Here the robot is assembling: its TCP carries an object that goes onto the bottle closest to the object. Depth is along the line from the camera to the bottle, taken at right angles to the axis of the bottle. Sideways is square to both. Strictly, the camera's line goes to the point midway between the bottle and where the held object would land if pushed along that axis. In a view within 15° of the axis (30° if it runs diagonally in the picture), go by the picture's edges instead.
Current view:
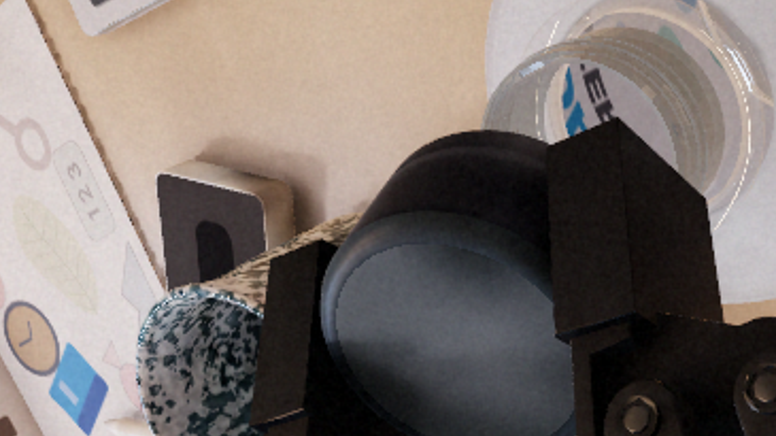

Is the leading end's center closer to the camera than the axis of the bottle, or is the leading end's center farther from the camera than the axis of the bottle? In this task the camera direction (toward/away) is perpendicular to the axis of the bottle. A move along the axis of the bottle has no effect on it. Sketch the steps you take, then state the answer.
Leading end at [508, 250], bottle at [575, 162]
Gap along the axis ≈ 5.1 mm
Pushed straight on, it lands at [529, 234]
Its miss has a component of 79.8 px farther from the camera
Scale that way ≈ 7.5 px/mm
Offset = 79.8 / 7.5 = 10.6 mm
Final answer: Farther
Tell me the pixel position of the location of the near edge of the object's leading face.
[607, 179]
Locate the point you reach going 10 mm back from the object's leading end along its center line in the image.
[480, 304]
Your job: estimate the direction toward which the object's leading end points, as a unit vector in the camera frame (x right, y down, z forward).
[0.30, -0.49, 0.82]
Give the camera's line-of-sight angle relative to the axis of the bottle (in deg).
30
